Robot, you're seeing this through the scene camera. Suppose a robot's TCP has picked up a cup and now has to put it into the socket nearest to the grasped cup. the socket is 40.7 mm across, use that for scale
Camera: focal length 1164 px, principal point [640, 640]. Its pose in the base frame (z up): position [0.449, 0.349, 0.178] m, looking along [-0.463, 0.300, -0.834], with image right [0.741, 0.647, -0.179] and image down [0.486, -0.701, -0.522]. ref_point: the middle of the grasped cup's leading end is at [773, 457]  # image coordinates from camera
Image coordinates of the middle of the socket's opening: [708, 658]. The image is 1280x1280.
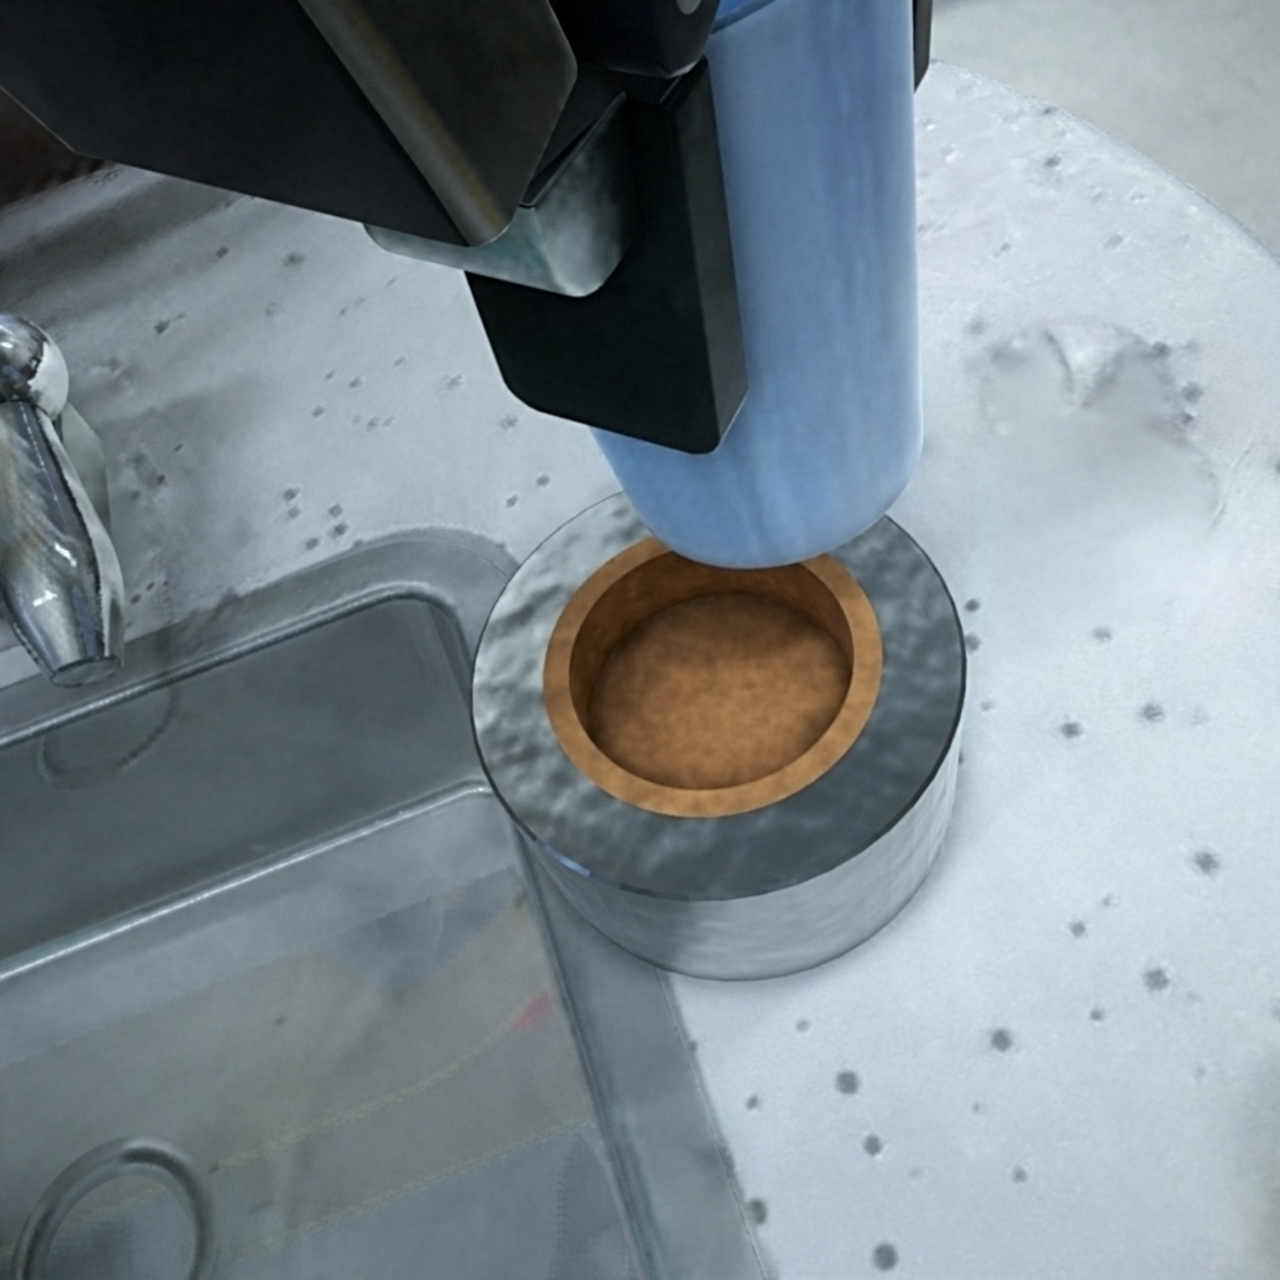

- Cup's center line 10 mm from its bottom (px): [757, 400]
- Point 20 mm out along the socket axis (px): [688, 578]

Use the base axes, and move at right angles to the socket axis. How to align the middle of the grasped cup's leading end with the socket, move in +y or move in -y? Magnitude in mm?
-y, 19 mm

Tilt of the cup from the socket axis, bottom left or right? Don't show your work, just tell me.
Right

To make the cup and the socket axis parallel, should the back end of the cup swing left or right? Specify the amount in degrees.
Right, 6°

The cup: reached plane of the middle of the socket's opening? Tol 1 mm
No
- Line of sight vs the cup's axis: 45°

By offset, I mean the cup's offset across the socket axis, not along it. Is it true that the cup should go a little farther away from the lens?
No

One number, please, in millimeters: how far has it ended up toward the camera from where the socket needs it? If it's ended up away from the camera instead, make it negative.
-13 mm
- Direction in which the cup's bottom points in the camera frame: [0.29, 0.57, 0.77]
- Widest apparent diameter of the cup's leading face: 299 px
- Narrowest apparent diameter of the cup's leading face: 209 px

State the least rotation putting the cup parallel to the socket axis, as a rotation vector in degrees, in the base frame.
[-1, 8, 0]
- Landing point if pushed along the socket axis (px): [787, 569]

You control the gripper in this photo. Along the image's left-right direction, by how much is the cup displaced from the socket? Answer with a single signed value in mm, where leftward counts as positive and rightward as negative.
-14 mm

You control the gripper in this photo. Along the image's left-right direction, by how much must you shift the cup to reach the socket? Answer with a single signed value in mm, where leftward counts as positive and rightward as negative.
+14 mm

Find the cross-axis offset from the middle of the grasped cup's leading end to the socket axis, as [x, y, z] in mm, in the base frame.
[0.1, -18.5, 0.0]

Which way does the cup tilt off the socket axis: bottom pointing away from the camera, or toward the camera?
Toward

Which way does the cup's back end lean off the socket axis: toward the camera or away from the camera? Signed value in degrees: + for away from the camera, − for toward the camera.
5
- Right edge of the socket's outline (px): [851, 632]

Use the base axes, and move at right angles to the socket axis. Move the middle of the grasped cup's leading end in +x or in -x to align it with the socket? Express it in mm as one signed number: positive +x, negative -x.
0
